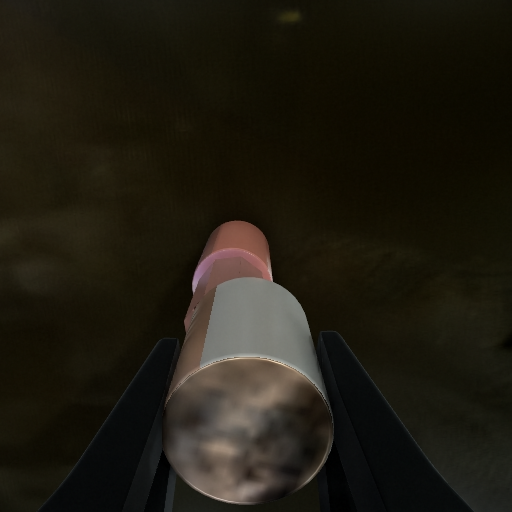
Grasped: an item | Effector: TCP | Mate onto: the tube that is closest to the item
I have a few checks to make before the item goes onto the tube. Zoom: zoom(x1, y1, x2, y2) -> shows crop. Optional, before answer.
zoom(90, 220, 350, 480)
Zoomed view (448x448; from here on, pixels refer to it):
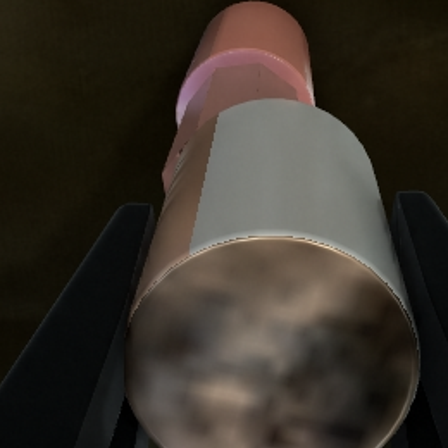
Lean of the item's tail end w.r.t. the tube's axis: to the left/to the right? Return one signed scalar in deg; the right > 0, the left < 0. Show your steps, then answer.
Leading end at (273, 193)
30 mm back along its center line: (271, 331)
If it were straight, that would be at (270, 328)
The difference has a component of 1.3 px to the right
At about 10.84 px/mm, that's 1.3 / 10.84 = 0.1 mm
Its tail end leans asin(0.1 / 30) = 0° that way
=> 0
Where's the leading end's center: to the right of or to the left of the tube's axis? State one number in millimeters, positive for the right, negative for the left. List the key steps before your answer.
Leading end at (273, 193), tube at (235, 191)
Gap along the axis ≈ 9.2 mm
Pushed straight on, it lands at (274, 165)
Its miss has a component of 37.0 px to the right
Scale that way ≈ 7.19 px/mm
Offset = 37.0 / 7.19 = 5.1 mm
=> +5.1
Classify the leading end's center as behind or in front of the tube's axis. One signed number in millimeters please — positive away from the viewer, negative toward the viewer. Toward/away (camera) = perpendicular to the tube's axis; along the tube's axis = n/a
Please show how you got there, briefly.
Leading end at (273, 193), tube at (235, 191)
Gap along the axis ≈ 9.2 mm
Pushed straight on, it lands at (274, 165)
Its miss has a component of 29.2 px toward the viewer
Scale that way ≈ 6.67 px/mm
Offset = 29.2 / 6.67 = 4.4 mm
=> -4.4
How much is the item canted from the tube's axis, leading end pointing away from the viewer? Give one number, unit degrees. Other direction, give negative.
-1
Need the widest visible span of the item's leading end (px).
204
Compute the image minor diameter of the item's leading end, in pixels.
186
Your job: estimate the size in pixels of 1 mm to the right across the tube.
7.2
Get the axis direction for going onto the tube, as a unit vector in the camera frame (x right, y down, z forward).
[0.00, -0.26, 0.97]
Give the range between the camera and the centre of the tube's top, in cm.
11.6 cm
